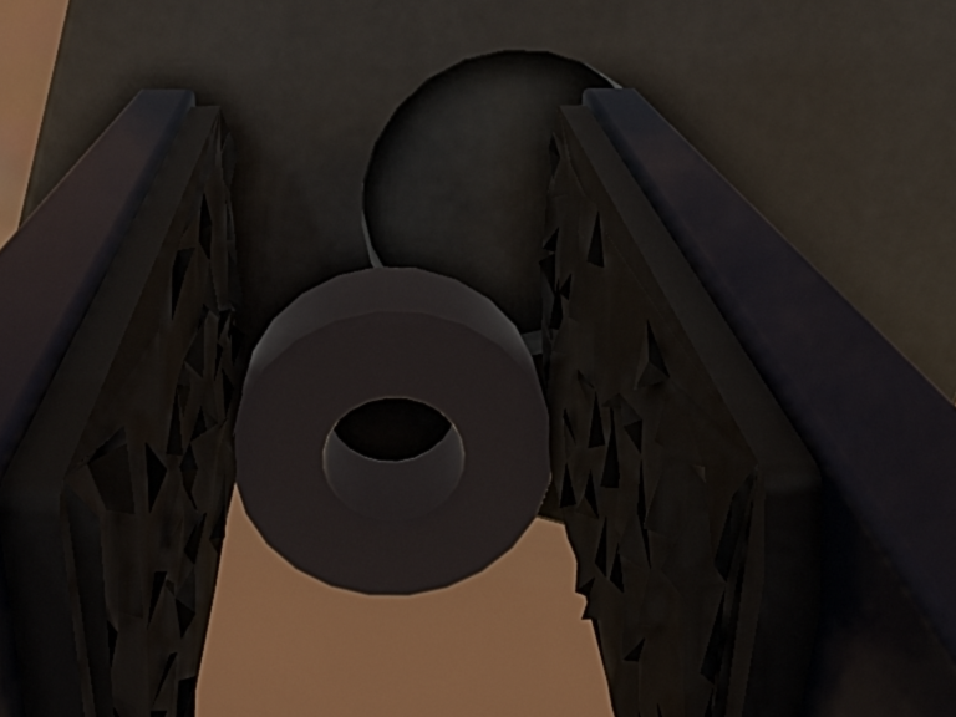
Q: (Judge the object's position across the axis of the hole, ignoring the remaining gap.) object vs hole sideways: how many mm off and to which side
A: 12.9 mm, left
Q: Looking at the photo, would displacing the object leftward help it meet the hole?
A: No
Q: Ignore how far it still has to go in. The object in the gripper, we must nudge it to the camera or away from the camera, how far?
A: To the camera, 12.0 mm.
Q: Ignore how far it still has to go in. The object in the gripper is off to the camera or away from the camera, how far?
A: Away from the camera, 12.0 mm.
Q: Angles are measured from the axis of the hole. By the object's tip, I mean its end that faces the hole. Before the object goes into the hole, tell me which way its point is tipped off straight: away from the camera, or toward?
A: Toward
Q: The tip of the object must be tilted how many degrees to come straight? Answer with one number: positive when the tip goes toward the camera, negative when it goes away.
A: -6°
